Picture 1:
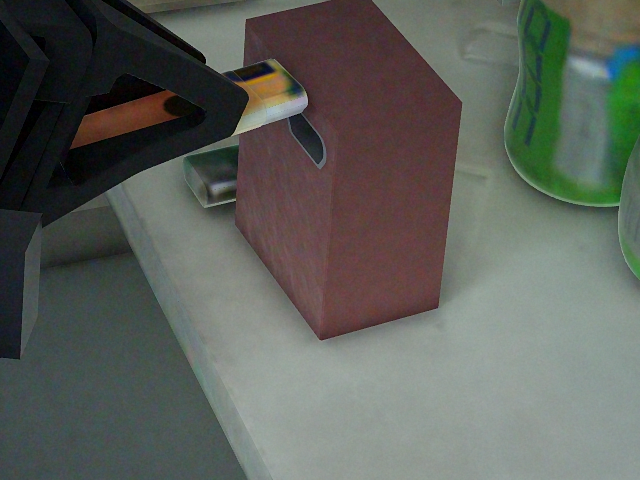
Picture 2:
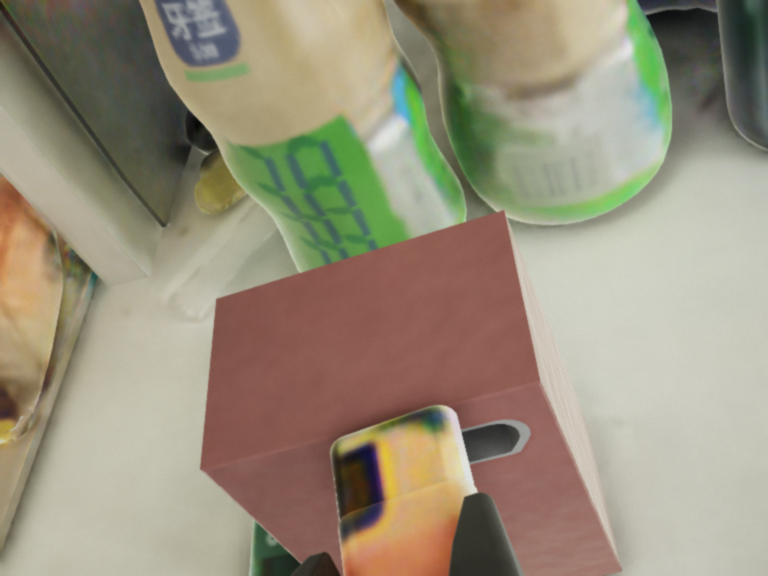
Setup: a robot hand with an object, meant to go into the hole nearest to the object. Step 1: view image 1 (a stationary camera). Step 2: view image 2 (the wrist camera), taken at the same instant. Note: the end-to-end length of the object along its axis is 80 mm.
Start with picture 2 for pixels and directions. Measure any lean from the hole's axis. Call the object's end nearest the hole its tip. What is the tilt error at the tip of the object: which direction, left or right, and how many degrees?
Left, 5°
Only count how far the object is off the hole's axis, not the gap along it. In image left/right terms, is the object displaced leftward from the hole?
Yes
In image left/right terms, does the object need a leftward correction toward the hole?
No
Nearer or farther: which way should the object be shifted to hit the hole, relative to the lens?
Farther
